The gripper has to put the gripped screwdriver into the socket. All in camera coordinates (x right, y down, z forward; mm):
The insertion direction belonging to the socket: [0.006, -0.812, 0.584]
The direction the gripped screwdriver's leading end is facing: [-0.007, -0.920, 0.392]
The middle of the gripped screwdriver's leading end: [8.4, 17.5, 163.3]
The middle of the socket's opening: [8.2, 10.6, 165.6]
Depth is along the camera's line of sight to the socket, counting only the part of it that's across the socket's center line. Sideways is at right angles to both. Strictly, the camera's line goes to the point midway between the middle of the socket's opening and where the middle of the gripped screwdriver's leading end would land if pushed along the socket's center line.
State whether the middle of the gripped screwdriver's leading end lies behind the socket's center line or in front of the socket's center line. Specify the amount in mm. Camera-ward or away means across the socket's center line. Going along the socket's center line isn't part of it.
behind, 2.2 mm
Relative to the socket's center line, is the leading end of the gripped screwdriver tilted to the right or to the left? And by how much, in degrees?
0.0 degrees
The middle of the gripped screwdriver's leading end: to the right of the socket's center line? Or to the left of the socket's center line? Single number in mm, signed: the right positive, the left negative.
+0.1
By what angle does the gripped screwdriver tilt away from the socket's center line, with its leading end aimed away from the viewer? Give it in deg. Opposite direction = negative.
-12.6
